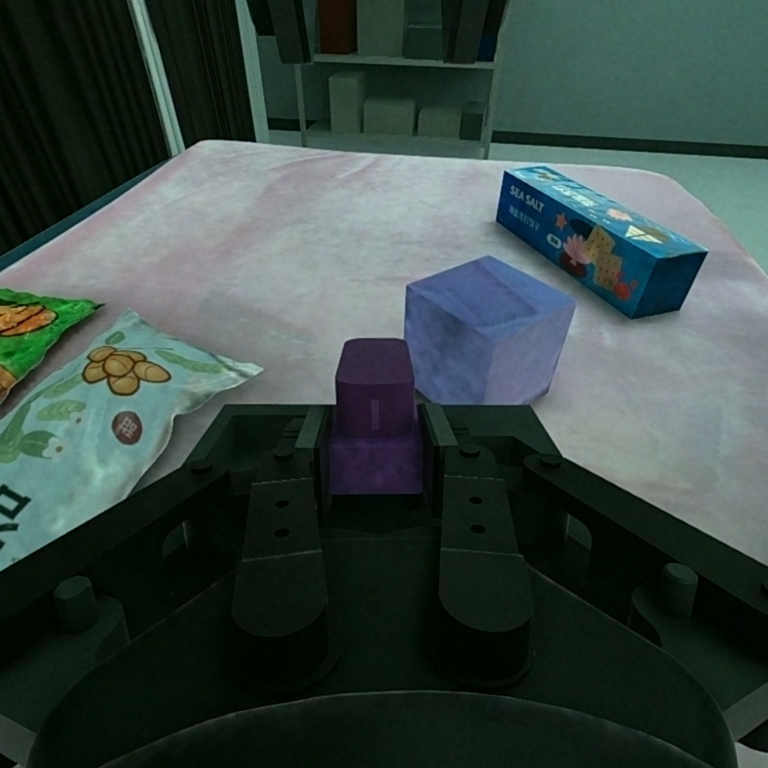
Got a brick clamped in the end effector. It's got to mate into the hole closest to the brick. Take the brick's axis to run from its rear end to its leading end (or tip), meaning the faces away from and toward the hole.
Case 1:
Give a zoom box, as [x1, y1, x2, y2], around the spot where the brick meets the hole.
[220, 290, 480, 550]
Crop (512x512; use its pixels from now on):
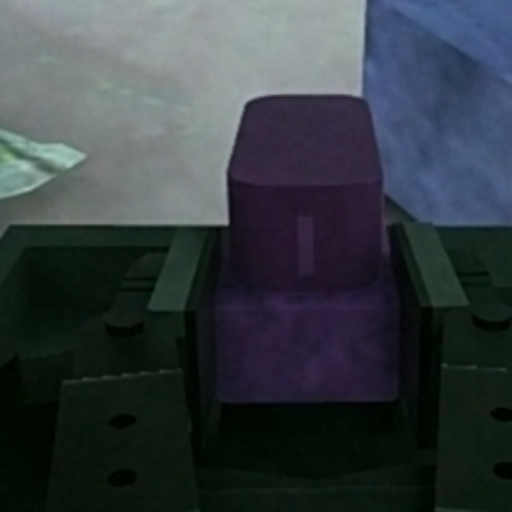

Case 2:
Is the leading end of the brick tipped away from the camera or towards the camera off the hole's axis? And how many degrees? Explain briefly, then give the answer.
If it were straight, the brick would be seen about 59° from end-on
It's seen about 62° from end-on
Its rear end leans 62 - 59 = 3° away from the camera, so its leading end points towards the camera
So: Towards, 3°

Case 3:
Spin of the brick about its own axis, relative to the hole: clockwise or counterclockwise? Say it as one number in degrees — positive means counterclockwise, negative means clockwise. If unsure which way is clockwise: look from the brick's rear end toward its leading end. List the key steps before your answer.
Across its leading end, its midline runs from (231, 313) to (385, 311)
Matched to the hole, that would run from (231, 312) to (385, 312)
So it's rolled about 1° counterclockwise
So: 1

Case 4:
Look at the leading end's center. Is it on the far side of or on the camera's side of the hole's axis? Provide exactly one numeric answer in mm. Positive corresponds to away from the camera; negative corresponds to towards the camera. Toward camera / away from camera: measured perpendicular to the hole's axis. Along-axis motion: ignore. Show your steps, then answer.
Leading end at (308, 312), hole at (306, 324)
Gap along the axis ≈ 3.9 mm
Pushed straight in, it lands at (308, 329)
Its miss has a component of 5.0 px towards the camera
Scale that way ≈ 2.73 px/mm
Offset = 5.0 / 2.73 = 1.8 mm
So: -1.8

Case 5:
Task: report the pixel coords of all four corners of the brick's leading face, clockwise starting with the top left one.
(243, 248), (375, 246), (398, 401), (215, 403)

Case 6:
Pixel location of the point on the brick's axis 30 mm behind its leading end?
(306, 167)

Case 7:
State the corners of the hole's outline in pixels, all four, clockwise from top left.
(235, 246), (383, 246), (407, 433), (199, 433)

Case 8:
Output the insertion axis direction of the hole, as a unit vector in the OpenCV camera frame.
[0.00, 0.92, 0.40]

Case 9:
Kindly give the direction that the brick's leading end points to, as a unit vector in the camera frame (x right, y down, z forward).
[0.01, 0.94, 0.34]

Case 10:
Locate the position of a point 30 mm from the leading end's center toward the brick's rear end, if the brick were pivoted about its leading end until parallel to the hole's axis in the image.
(307, 171)
